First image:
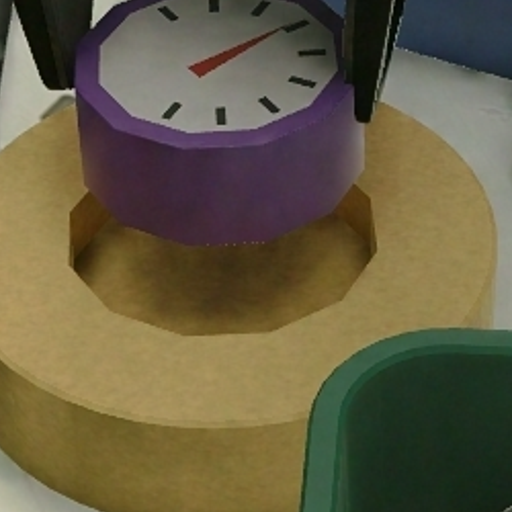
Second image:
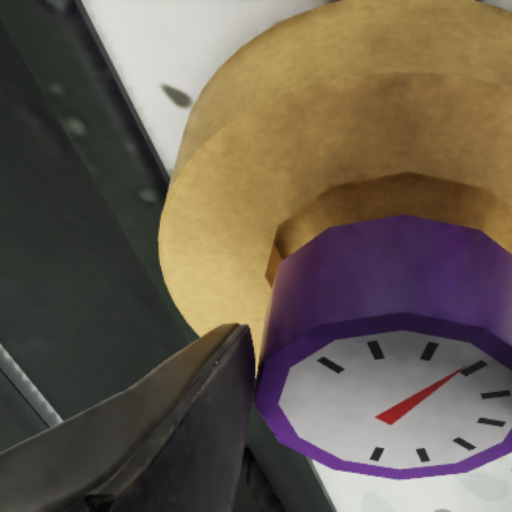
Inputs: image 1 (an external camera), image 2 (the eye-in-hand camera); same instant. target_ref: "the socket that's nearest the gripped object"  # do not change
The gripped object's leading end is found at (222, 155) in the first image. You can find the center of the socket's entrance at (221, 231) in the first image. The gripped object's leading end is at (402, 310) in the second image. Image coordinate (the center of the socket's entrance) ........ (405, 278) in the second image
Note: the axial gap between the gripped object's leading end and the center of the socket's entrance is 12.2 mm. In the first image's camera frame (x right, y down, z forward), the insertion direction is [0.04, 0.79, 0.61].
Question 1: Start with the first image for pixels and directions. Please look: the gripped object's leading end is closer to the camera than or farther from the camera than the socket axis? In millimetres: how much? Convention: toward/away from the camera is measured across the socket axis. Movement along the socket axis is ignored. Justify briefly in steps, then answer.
The first image: leading end at (222, 155), socket at (221, 231)
The second image: leading end at (402, 310), socket at (405, 278)
Let g be the gap along the axis, d the offset away from the first image's camera, and s the offset to the right in the first image
s ≈ 0.7 mm
In the first image it looks 12.6 mm out along the axis: 0.77 g + 0.64 d = 12.6
In the second image it looks 5.6 mm out along the axis: 0.74 g - 0.65 d - 0.16 s = 5.6
Solving: g = 12.2 mm, d = 5.1 mm
Answer: 5.1 mm farther
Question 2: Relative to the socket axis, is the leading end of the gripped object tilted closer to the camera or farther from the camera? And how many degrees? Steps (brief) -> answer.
Leading end at (222, 155)
20 mm back along its center line: (217, 58)
If it were straight, that would be at (218, 57)
The difference has a component of 0.6 px closer to the camera
At about 3.63 px/mm, that's 0.6 / 3.63 = 0.2 mm
Its back end leans asin(0.2 / 20) = 1° that way, so its leading end points farther from the camera
Answer: 1° farther
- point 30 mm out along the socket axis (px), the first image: (215, 87)
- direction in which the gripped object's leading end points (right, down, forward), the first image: [0.05, 0.78, 0.62]
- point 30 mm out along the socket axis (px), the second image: (405, 412)
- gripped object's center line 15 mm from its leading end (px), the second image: (401, 380)
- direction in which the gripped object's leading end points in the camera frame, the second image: [0.03, -0.74, 0.68]
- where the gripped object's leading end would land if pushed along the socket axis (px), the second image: (403, 259)
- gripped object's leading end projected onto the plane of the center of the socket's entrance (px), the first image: (224, 211)
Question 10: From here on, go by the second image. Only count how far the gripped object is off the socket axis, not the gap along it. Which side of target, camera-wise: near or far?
Near.
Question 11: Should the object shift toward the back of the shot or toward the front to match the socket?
Toward the back
